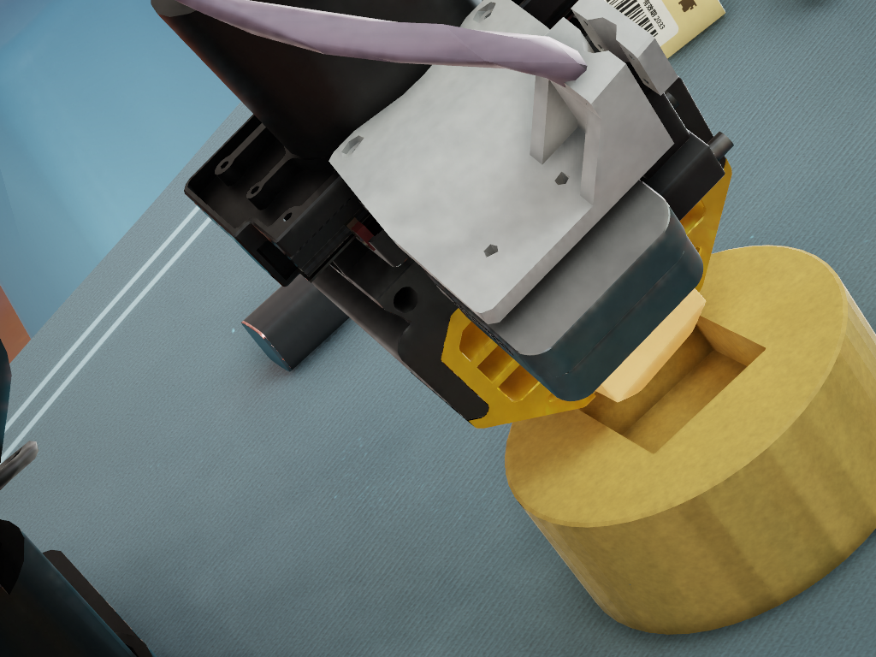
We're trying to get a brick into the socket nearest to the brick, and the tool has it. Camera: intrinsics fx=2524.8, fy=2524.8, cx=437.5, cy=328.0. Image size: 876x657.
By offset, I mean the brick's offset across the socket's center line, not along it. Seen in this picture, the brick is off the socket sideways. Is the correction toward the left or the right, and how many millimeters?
Toward the right, 1.4 mm

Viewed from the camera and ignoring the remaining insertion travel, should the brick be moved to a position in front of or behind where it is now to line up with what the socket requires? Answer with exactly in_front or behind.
in_front

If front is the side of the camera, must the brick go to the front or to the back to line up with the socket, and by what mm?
To the front, 10.0 mm.

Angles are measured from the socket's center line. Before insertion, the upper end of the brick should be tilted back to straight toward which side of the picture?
Right
